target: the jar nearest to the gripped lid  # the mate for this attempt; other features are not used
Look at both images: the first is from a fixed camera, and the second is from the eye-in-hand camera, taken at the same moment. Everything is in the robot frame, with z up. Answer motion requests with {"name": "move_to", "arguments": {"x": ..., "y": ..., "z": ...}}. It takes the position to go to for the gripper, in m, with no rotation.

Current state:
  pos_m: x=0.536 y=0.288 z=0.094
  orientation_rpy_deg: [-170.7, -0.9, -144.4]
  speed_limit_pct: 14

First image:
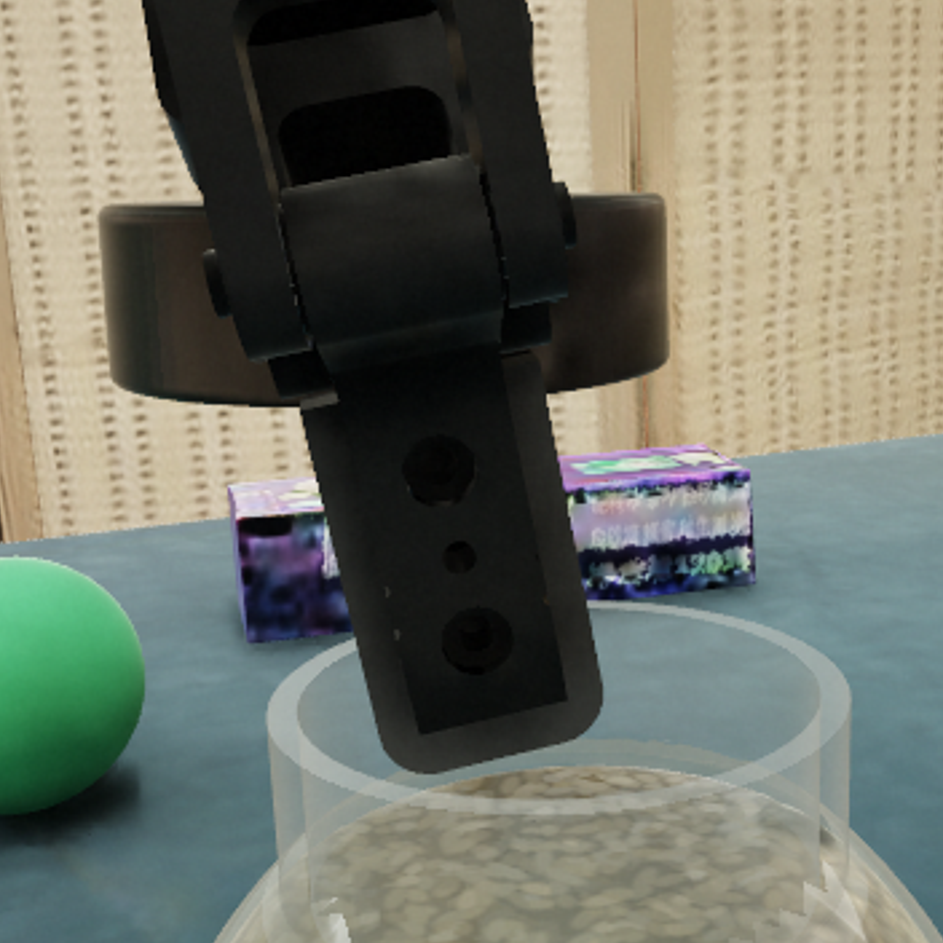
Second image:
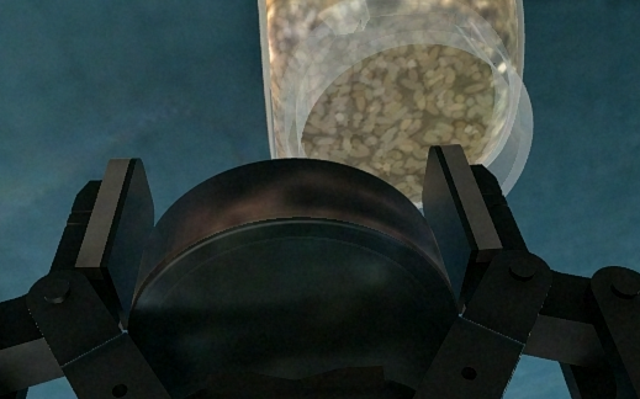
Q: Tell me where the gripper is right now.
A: x=0.536 y=0.288 z=0.094
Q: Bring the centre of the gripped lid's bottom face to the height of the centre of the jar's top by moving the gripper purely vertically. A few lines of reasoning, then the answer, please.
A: Now at x=0.536 y=0.288 z=0.094
Move by x=0.000 y=0.000 z=-0.031
x: 0.536 + 0.000 = 0.536
y: 0.288 + 0.000 = 0.288
z: 0.094 - 0.031 = 0.063
=> {"name": "move_to", "arguments": {"x": 0.536, "y": 0.288, "z": 0.063}}
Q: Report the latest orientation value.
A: [-170.7, -0.9, -144.4]
